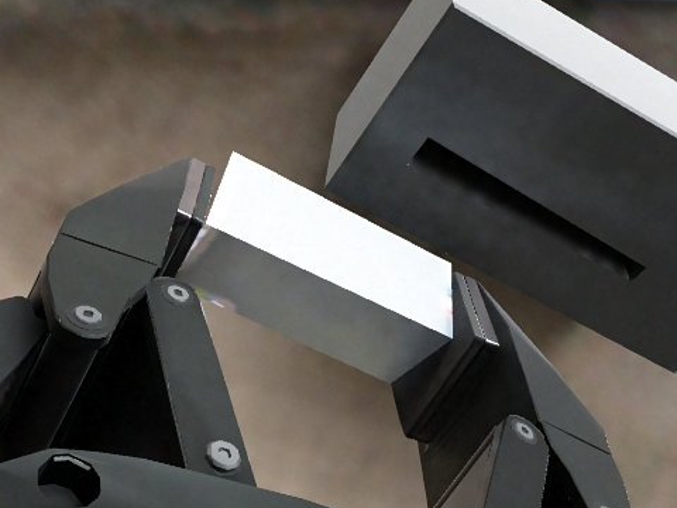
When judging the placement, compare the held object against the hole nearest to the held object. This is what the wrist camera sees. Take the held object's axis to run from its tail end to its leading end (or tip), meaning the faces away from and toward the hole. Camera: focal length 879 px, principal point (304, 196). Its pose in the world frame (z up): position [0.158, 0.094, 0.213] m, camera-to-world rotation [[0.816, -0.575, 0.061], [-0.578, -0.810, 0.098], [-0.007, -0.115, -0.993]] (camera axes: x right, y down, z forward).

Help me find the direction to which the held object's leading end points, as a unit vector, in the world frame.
[0.55, 0.52, -0.65]
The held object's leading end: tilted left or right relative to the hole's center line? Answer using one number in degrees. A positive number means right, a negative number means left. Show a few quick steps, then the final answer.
Leading end at (344, 210)
10 mm back along its center line: (338, 247)
If it were straight, that would be at (340, 241)
The difference has a component of 3.3 px left
At about 5.57 px/mm, that's 3.3 / 5.57 = 0.6 mm
Its tail end leans asin(0.6 / 10) = 3° that way, so its leading end points right
Answer: 3
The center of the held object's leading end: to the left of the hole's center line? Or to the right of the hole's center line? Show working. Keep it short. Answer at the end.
Leading end at (344, 210), hole at (533, 211)
Gap along the axis ≈ 11.8 mm
Pushed straight in, it lands at (349, 177)
Its miss has a component of 183.3 px left
Scale that way ≈ 5.11 px/mm
Offset = 183.3 / 5.11 = 35.9 mm
Answer: left
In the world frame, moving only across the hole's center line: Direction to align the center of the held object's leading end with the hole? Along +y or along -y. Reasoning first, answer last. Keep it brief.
Move right ≈ 35.9 mm, along [0.81, -0.56, 0.15]
Move to the far side ≈ 9.4 mm, along [-0.36, -0.69, -0.63]
y: 35.9 × -0.56 + 9.4 × -0.69 = -26.6 mm
Answer: -y
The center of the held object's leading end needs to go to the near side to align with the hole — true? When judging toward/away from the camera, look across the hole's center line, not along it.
no
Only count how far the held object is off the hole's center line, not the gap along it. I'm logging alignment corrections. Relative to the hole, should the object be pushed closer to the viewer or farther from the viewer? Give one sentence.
It should be pushed farther from the viewer.
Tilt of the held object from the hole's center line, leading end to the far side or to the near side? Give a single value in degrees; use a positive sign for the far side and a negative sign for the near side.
-9
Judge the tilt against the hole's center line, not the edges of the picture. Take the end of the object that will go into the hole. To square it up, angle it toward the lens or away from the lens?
Away from the lens
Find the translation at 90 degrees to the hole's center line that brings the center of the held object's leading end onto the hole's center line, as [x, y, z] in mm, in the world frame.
[25.8, -26.7, -0.5]
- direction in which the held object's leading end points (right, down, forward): [0.15, -0.66, 0.73]
